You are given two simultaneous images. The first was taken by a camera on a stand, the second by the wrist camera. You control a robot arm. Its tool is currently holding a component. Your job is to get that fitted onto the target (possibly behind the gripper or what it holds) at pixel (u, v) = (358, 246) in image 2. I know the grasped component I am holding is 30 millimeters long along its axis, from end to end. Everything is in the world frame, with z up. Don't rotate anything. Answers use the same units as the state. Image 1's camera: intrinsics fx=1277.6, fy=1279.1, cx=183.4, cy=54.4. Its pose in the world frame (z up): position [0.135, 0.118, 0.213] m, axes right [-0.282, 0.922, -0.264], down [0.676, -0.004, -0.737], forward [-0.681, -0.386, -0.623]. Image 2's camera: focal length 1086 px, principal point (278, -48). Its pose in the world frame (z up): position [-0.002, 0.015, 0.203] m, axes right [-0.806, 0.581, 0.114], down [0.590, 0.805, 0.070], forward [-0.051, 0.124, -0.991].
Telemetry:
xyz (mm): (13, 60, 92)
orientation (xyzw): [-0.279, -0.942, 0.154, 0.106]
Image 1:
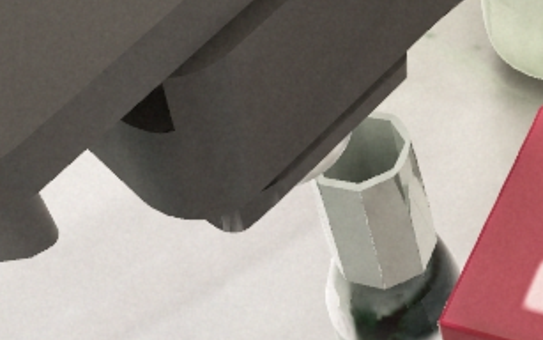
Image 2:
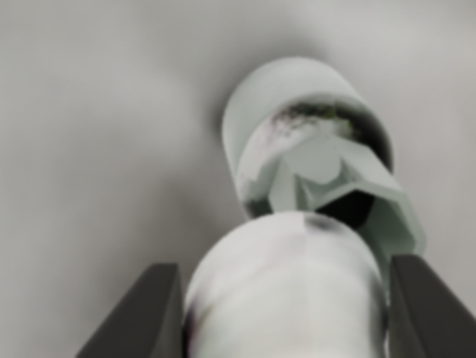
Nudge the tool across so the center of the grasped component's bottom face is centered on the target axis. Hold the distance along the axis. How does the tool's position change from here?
(-9, 6, 0)

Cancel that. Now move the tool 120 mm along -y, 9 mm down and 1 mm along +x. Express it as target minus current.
(1, -120, -9)
